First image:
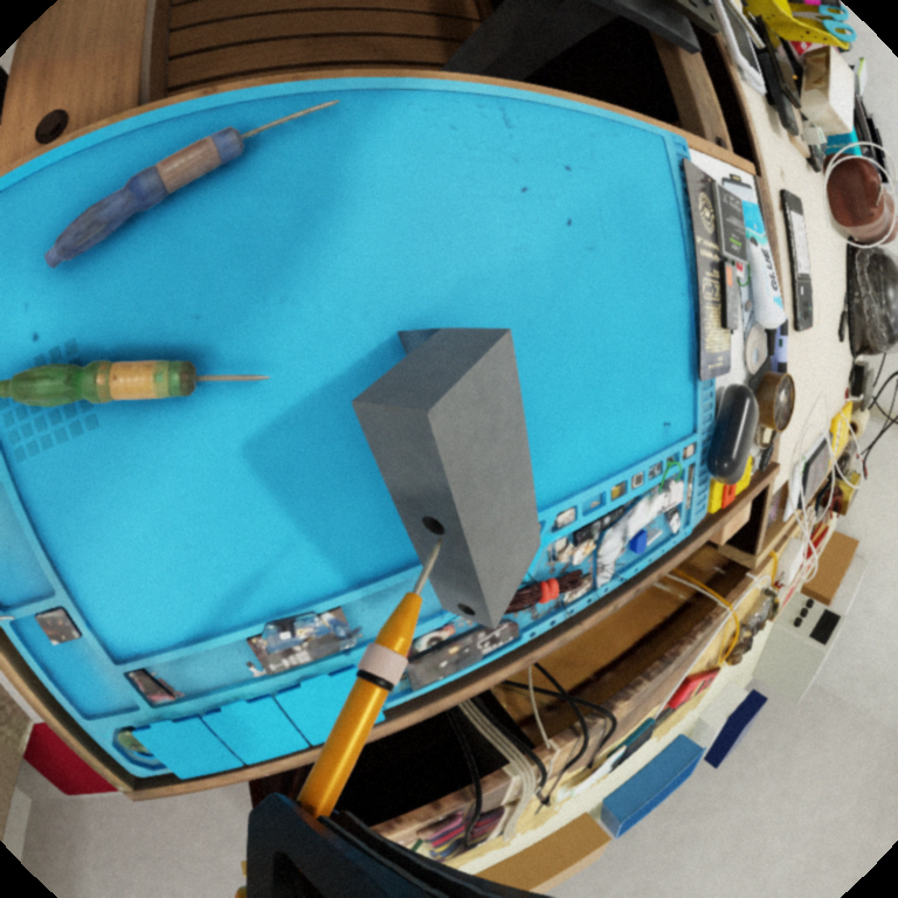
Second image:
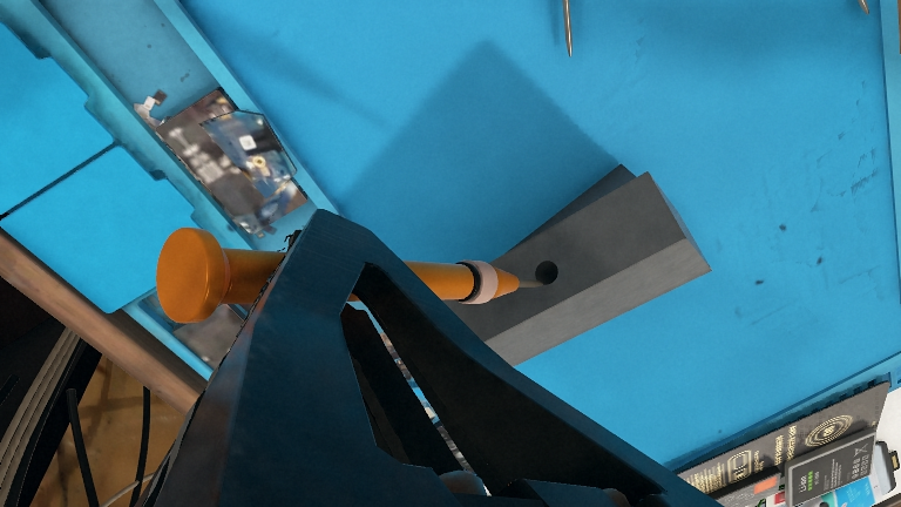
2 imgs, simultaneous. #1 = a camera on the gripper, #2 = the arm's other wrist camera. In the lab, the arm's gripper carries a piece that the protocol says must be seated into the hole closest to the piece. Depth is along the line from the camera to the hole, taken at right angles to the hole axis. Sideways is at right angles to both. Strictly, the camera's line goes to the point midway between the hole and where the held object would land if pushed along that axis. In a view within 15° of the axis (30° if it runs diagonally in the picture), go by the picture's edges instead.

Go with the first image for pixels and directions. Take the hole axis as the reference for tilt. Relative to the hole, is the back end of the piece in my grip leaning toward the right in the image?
Yes
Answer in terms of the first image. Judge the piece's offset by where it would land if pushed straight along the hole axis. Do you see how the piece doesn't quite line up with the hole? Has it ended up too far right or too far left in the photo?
It's ended up too far right.
